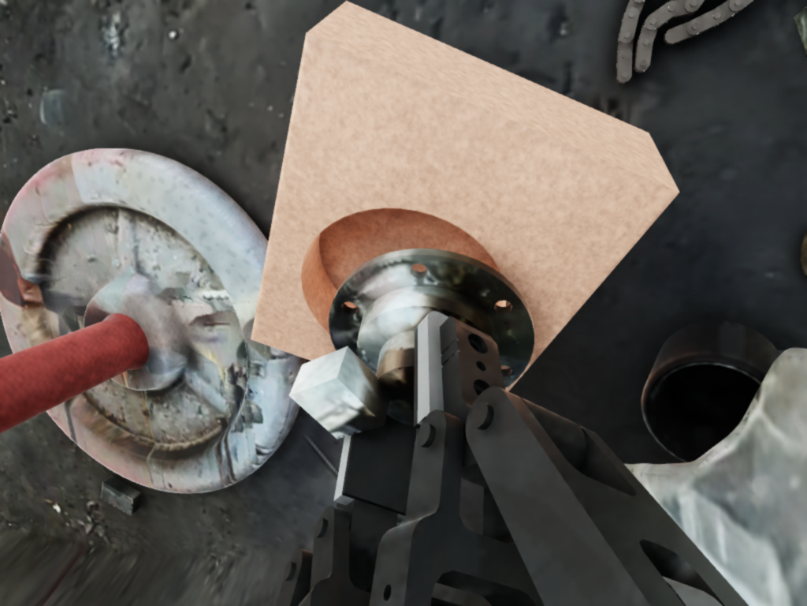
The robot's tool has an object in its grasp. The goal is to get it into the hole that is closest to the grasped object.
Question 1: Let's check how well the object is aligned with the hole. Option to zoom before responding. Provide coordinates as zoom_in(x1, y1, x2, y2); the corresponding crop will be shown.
zoom_in(210, 110, 660, 560)
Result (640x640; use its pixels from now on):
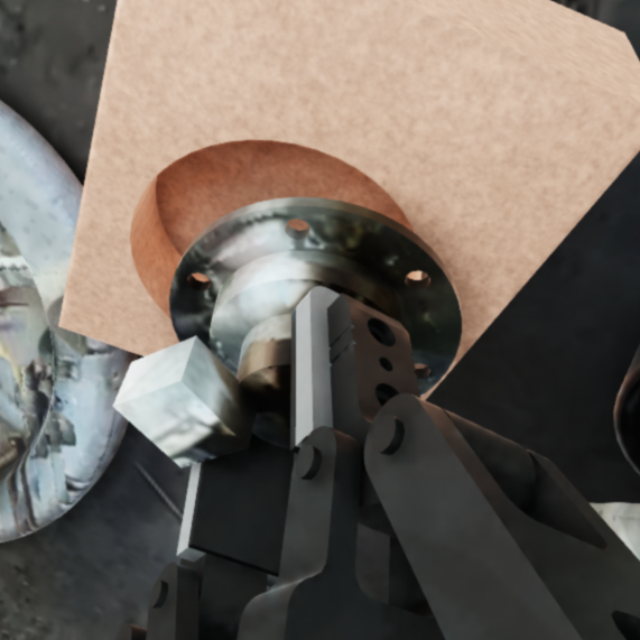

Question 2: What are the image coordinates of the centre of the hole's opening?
[272, 268]

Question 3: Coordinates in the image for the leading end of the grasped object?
[313, 315]

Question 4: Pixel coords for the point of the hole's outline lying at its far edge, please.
[255, 361]

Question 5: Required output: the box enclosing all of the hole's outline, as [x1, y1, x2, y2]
[131, 140, 420, 366]

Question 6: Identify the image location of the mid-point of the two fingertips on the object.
[292, 388]

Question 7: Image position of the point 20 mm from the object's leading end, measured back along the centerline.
[303, 376]

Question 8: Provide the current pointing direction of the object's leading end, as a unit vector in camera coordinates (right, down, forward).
[0.15, -0.63, 0.76]

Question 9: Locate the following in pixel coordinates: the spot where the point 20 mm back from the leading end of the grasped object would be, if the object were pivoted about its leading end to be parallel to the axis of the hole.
[302, 378]

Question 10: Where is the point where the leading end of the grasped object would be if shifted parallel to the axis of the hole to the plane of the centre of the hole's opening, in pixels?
[318, 287]

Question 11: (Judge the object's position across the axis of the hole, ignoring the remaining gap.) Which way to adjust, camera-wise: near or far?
Near.

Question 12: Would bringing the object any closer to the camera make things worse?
No

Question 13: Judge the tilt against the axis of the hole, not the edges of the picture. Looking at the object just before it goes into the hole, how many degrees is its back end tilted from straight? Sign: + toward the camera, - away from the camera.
+2°

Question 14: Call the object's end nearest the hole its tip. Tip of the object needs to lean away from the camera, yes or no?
No
